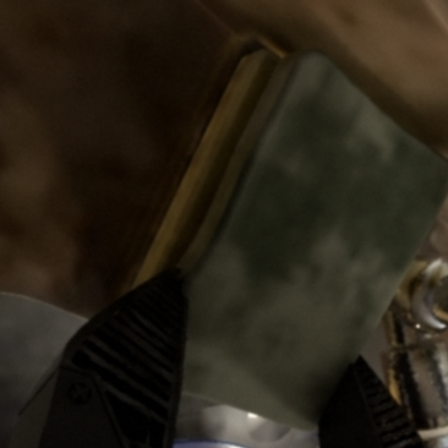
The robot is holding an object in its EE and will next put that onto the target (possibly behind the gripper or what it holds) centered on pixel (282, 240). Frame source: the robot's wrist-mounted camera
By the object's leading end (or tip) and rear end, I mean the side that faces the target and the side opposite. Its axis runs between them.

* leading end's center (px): (289, 250)
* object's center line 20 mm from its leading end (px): (315, 267)
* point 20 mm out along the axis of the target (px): (311, 250)
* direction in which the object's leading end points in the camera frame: [-0.43, -0.29, 0.86]
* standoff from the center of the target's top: 11.4 mm
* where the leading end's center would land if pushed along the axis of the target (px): (274, 245)
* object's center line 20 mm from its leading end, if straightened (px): (320, 261)
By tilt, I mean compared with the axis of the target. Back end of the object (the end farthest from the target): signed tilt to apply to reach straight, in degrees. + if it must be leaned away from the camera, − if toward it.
3°
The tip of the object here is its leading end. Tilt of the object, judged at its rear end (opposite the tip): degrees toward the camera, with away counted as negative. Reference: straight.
3°
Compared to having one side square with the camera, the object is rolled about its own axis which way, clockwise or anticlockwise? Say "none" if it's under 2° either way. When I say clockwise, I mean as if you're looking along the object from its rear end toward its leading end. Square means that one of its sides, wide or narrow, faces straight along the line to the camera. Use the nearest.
anticlockwise
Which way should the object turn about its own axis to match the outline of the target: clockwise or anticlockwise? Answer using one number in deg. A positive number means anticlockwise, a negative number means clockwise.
0
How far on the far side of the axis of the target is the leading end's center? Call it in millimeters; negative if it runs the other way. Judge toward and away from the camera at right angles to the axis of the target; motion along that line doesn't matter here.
-2.7
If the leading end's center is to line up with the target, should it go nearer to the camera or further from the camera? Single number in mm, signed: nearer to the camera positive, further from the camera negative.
-2.7
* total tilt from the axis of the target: 7°
